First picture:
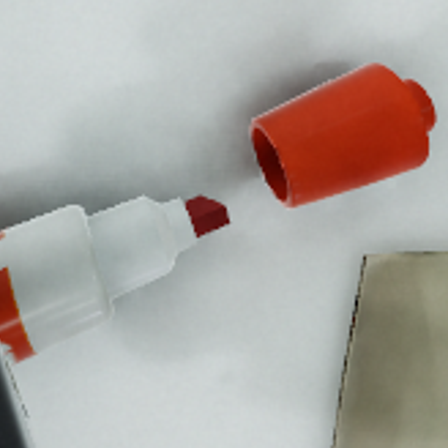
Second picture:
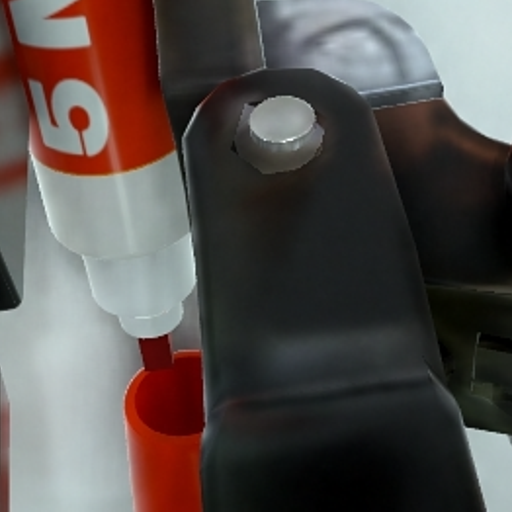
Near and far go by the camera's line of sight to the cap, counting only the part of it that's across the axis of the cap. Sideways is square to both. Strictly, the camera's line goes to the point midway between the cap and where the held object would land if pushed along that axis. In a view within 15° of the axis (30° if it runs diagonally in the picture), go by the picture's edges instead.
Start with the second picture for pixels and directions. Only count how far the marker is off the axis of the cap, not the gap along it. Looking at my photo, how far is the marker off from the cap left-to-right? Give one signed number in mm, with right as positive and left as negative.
-2.2 mm

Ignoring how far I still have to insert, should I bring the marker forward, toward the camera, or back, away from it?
I should bring it back.

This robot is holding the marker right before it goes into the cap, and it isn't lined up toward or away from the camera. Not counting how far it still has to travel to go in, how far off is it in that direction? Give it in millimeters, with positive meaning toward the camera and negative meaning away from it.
+3.6 mm
